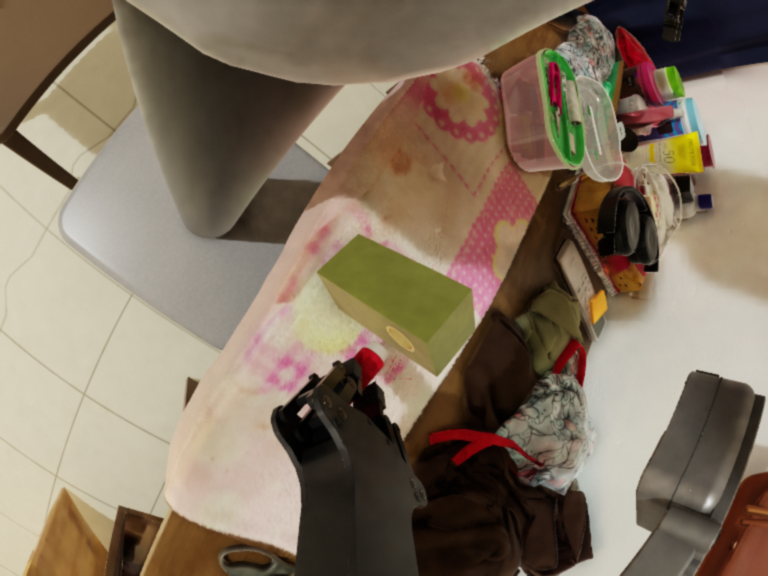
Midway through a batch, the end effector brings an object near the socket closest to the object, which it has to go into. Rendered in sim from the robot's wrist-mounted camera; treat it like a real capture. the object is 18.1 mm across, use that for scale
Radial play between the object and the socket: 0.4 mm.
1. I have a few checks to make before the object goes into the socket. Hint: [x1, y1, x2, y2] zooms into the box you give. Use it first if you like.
[350, 280, 450, 380]
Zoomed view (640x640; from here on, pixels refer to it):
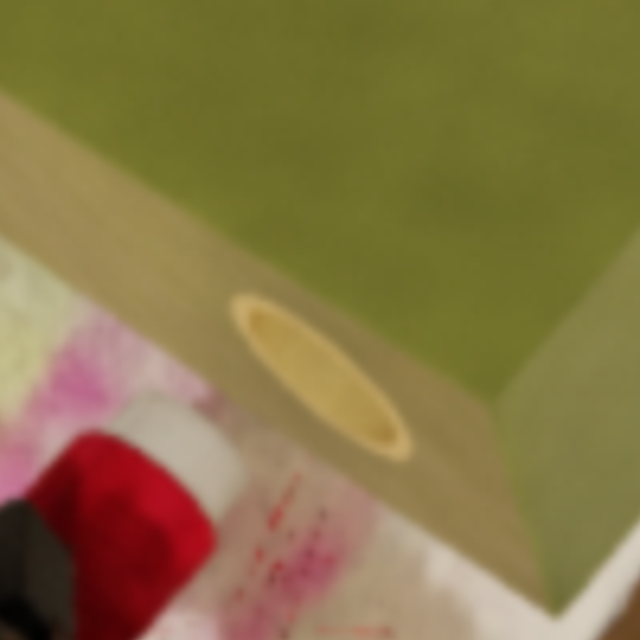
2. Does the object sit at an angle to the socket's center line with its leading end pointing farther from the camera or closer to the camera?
Farther
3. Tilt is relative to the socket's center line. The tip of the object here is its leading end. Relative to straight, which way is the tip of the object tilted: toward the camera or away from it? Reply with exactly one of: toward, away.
away
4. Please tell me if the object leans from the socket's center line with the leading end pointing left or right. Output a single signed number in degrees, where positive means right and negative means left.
-2
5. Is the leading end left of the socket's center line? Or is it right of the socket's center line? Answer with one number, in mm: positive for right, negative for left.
-5.2
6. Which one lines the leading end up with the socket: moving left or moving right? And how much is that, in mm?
5.2 mm right
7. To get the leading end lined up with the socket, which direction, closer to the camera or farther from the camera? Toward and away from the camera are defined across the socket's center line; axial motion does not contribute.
Closer
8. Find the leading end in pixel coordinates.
[192, 439]
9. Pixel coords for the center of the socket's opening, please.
[321, 378]
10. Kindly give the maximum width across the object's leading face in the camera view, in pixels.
145
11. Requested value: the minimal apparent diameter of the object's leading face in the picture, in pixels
50
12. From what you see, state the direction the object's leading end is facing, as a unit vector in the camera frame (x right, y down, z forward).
[0.61, -0.64, 0.47]
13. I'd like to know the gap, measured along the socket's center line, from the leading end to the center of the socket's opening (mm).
10.5
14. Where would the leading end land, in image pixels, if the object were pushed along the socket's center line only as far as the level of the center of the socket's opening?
[261, 365]
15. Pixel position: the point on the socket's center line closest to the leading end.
[249, 456]
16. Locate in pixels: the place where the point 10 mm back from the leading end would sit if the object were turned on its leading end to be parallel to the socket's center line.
[125, 511]
